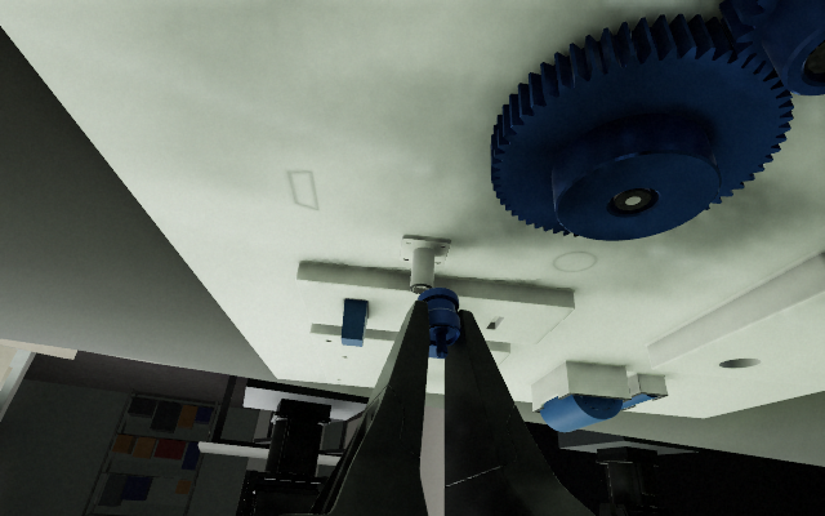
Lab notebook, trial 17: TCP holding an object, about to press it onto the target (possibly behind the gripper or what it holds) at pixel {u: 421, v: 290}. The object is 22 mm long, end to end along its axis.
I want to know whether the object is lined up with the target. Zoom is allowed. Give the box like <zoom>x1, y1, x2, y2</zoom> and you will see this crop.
<zoom>380, 250, 520, 390</zoom>
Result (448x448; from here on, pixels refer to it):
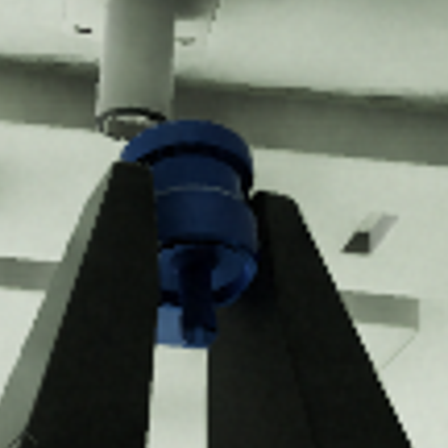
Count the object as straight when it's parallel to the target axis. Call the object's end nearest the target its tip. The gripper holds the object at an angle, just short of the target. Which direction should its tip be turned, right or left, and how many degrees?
Right, 5 degrees
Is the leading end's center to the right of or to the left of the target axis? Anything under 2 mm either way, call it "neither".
Right
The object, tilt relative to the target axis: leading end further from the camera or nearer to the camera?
Further
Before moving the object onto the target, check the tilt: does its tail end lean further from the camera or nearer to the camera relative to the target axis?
Nearer
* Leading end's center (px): (184, 160)
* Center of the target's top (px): (132, 128)
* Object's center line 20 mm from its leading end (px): (197, 316)
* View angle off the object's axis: 50 degrees
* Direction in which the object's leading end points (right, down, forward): [-0.02, -0.70, 0.71]
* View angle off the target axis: 65 degrees
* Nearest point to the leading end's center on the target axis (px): (130, 157)
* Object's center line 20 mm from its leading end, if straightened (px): (176, 339)
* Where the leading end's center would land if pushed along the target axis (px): (186, 131)
